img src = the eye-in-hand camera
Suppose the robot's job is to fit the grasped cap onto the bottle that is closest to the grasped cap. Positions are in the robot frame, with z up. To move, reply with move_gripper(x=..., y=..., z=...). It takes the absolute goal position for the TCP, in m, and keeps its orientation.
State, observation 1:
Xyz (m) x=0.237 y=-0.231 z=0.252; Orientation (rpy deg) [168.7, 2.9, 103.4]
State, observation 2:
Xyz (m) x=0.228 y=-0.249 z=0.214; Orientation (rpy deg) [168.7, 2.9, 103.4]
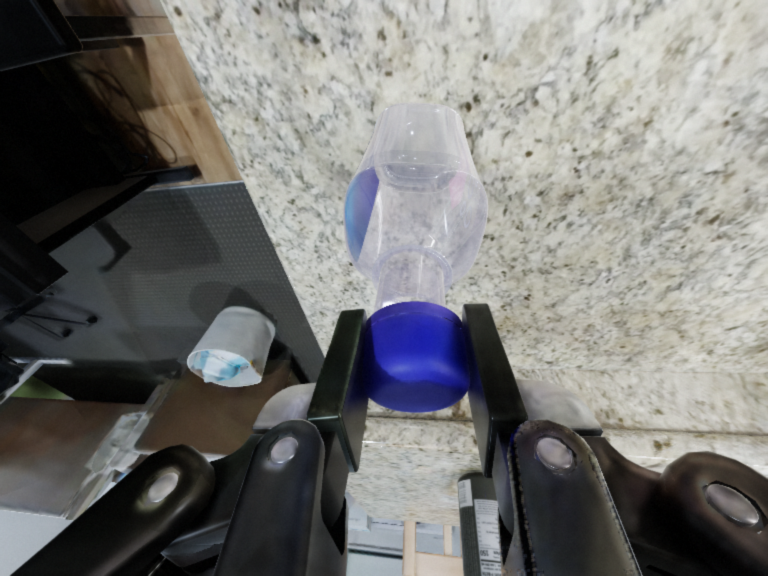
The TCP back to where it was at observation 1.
move_gripper(x=0.237, y=-0.231, z=0.252)
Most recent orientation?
[168.7, 2.9, 103.4]
